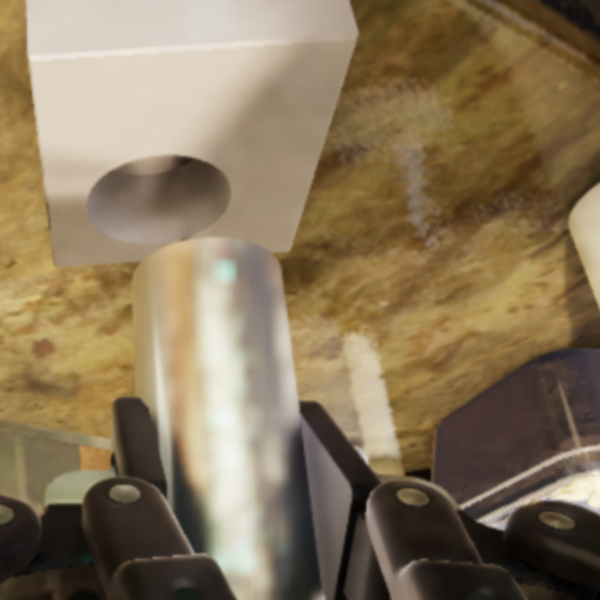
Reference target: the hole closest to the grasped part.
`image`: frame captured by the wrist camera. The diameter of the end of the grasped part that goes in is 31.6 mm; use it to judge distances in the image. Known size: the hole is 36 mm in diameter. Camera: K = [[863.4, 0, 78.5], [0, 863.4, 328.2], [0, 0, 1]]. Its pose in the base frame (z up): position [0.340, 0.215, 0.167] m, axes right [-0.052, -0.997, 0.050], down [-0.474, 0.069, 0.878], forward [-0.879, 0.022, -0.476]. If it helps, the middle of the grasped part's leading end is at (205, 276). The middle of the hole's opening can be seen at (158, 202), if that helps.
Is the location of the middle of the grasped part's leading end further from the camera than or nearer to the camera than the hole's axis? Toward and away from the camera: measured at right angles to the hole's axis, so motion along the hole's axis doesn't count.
Nearer
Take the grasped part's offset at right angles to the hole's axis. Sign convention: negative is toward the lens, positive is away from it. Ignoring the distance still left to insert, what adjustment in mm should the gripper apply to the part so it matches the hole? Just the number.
15.8
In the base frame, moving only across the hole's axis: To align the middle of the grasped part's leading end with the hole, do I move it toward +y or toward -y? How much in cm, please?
+y, 0.65 cm
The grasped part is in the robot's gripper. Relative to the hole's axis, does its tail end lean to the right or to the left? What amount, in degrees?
Left, 3.0°
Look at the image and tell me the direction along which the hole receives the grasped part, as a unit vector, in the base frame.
[0.00, 0.00, -1.00]
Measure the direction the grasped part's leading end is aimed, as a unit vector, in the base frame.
[0.01, -0.05, -1.00]
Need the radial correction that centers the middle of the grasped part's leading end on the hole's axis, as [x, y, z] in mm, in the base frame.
[-16.7, 6.5, 0.0]
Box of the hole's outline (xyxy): [86, 154, 230, 243]
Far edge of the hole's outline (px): (164, 242)
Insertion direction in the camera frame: [-0.05, -0.88, 0.48]
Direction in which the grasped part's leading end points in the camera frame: [0.00, -0.88, 0.47]
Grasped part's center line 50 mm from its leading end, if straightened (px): (238, 507)
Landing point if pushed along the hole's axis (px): (188, 156)
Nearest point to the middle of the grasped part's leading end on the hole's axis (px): (171, 317)
